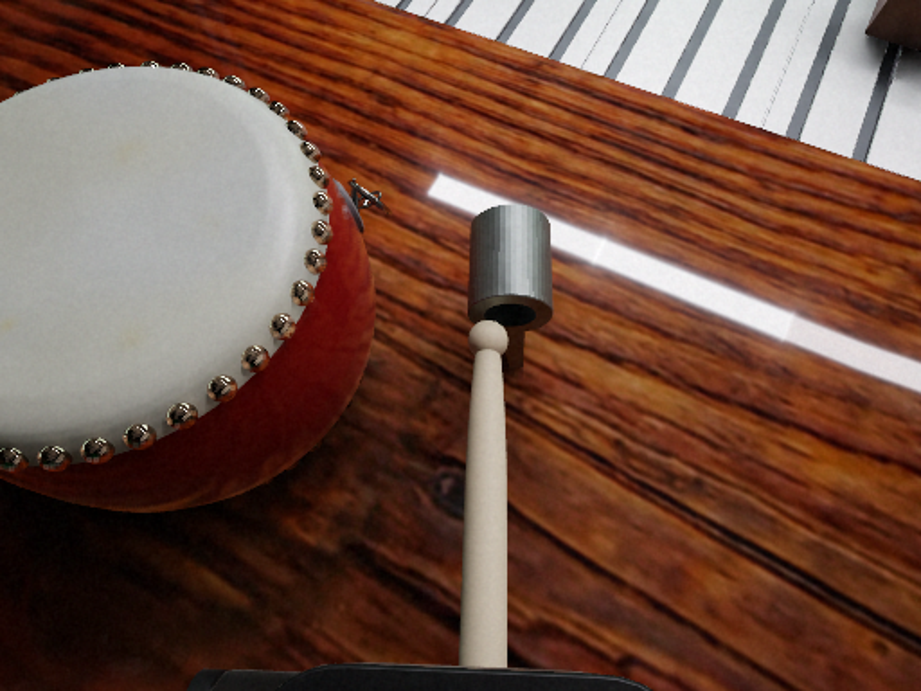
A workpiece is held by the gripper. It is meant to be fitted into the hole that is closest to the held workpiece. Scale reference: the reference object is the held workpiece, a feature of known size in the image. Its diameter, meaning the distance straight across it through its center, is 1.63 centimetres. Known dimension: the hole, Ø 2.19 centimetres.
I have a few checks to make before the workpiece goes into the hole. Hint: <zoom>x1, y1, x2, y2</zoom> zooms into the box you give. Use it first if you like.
<zoom>370, 260, 590, 480</zoom>
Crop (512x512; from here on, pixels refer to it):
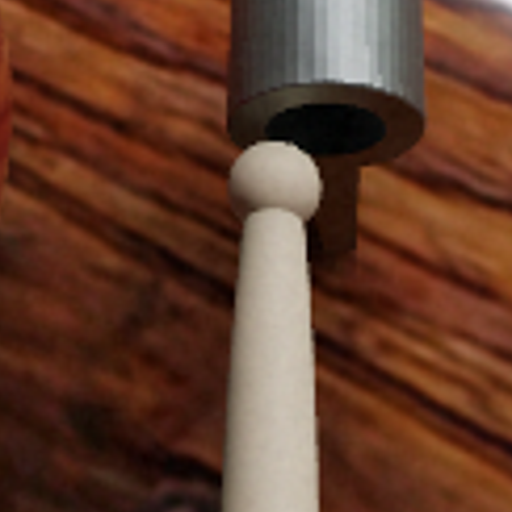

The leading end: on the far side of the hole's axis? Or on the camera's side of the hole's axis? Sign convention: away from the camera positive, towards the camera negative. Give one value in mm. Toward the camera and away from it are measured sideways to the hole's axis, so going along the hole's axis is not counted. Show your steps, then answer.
Leading end at (274, 147), hole at (325, 130)
Gap along the axis ≈ 4.7 mm
Pushed straight in, it lands at (275, 124)
Its miss has a component of 5.9 px towards the camera
Scale that way ≈ 2.47 px/mm
Offset = 5.9 / 2.47 = 2.4 mm
=> -2.4

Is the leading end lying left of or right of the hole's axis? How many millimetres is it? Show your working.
Leading end at (274, 147), hole at (325, 130)
Gap along the axis ≈ 4.7 mm
Pushed straight in, it lands at (275, 124)
Its miss has a component of 50.4 px left
Scale that way ≈ 5.62 px/mm
Offset = 50.4 / 5.62 = 9.0 mm
=> Left, 9.0 mm

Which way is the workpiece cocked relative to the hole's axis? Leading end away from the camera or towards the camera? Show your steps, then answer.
If it were straight, the workpiece would be seen about 65° from end-on
It's seen about 60° from end-on
Its rear end leans 65 - 60 = 5° towards the camera, so its leading end points away from the camera
=> Away

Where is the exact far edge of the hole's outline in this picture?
(324, 156)

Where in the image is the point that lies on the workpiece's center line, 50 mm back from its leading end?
(270, 417)

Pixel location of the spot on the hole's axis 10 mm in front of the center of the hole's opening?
(325, 181)

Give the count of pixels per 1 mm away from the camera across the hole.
2.5

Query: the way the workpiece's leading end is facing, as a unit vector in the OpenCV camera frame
[0.04, -0.88, 0.47]

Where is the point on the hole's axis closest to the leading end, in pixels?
(325, 154)
